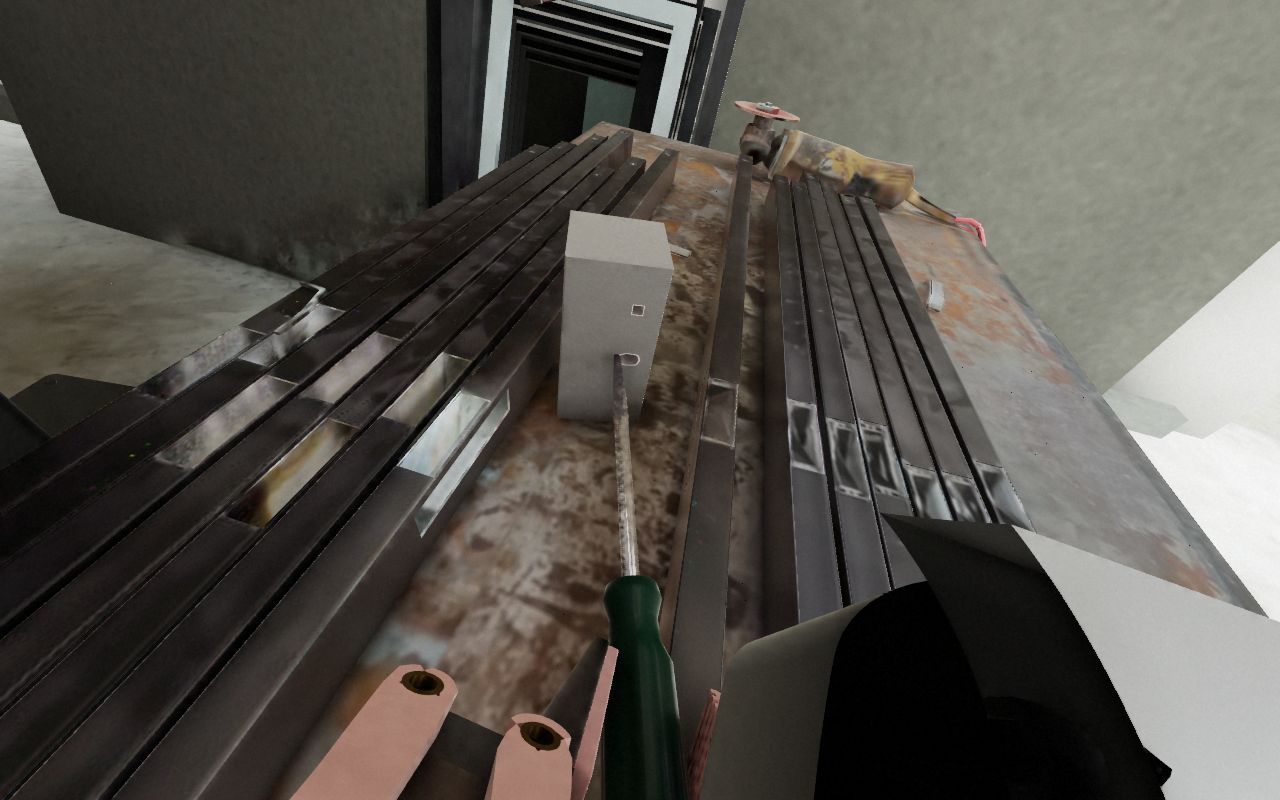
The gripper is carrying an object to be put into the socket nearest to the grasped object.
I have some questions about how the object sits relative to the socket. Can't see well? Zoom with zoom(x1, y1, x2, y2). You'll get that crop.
zoom(580, 330, 680, 430)
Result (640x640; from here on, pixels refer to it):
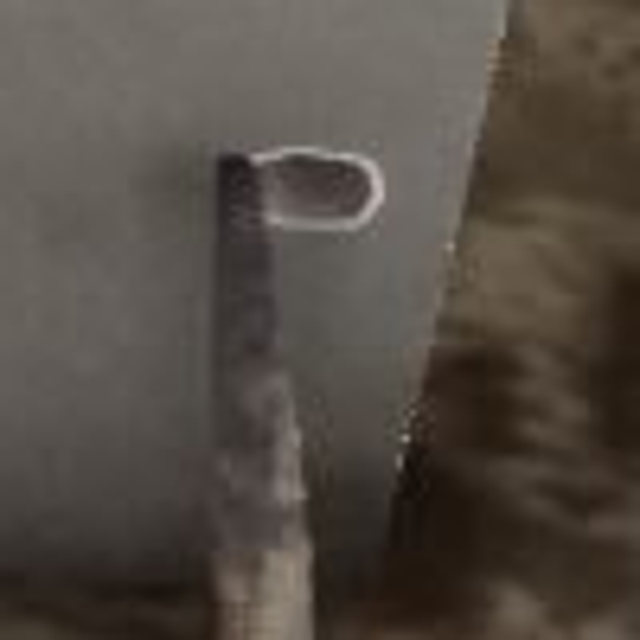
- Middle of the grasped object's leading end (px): [237, 159]
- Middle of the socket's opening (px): [312, 189]
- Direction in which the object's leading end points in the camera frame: [-0.07, -0.67, 0.74]
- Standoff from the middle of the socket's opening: 0.7 mm
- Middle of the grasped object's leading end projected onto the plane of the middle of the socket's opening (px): [237, 153]

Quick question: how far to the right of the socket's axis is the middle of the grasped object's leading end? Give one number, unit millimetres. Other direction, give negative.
-6.1

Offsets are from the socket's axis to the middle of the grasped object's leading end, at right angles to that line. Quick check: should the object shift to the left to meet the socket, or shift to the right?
It should shift to the right.

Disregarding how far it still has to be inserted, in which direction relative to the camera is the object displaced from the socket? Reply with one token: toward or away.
toward

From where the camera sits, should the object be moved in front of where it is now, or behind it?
behind

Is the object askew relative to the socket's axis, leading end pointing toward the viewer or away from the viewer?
Away

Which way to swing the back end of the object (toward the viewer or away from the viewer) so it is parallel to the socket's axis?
Away
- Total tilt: 2°
